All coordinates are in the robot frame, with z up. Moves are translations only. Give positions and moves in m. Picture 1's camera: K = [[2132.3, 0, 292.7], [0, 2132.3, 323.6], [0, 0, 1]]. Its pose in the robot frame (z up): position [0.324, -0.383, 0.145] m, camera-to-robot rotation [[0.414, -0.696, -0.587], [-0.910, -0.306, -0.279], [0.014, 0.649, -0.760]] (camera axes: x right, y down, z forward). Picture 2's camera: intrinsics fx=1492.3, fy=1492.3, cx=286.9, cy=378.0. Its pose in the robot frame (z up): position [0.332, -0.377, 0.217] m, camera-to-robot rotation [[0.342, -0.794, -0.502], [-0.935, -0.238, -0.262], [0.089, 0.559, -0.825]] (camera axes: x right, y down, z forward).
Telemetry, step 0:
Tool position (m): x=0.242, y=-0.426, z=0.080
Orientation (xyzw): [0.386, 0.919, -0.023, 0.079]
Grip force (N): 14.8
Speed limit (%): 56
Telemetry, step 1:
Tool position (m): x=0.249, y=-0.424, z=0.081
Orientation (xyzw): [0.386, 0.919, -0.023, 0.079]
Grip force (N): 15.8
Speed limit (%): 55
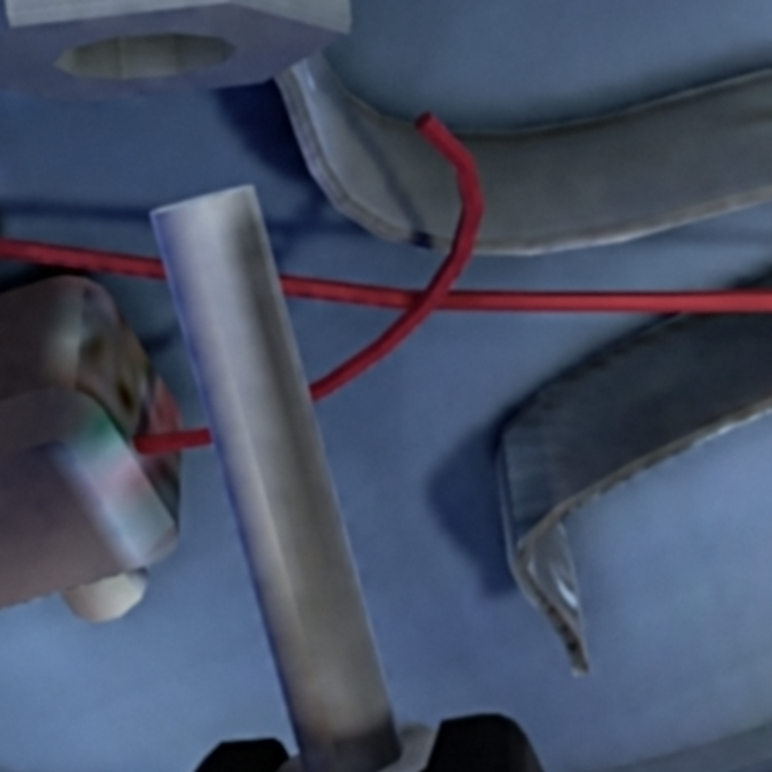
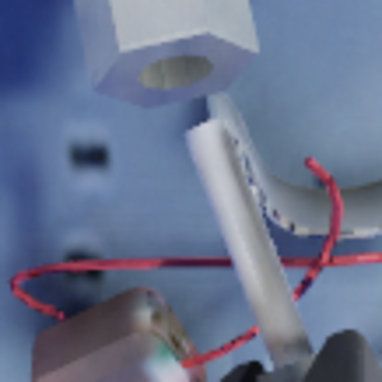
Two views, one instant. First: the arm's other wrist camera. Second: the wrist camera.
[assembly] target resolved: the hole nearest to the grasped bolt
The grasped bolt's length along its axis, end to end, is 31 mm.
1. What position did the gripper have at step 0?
x=0.242, y=-0.426, z=0.080
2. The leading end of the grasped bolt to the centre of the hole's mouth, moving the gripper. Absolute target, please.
x=0.252, y=-0.420, z=0.076
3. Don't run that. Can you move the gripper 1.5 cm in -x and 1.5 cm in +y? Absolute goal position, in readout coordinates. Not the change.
x=0.234, y=-0.409, z=0.081
